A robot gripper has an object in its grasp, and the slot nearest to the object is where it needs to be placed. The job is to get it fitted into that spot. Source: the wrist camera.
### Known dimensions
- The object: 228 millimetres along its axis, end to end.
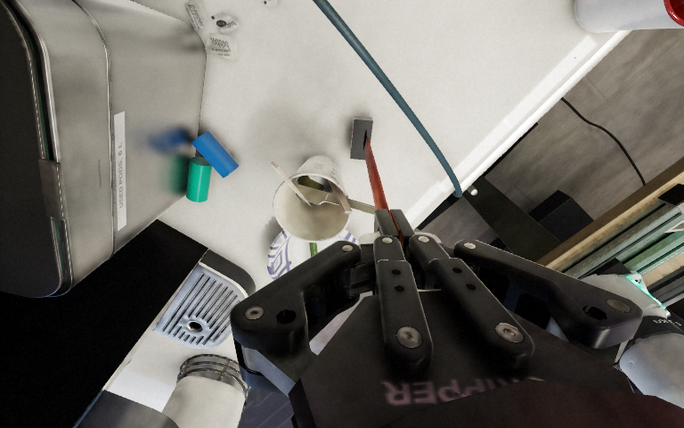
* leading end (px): (366, 146)
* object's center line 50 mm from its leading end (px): (368, 157)
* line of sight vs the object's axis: 15°
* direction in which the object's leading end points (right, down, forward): [0.01, -0.46, 0.89]

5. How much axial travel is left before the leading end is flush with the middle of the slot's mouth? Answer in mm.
Can't tell exactly from nearly end-on: roughly 12 to 51 mm. A look from the side would help.
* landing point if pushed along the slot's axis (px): (365, 141)

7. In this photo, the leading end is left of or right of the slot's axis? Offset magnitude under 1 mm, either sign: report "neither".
neither

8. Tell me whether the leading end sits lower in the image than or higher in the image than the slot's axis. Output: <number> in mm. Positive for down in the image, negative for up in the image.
1.6

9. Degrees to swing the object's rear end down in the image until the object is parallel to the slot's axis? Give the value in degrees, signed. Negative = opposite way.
0

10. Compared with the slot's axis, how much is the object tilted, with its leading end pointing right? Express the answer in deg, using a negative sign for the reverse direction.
-1
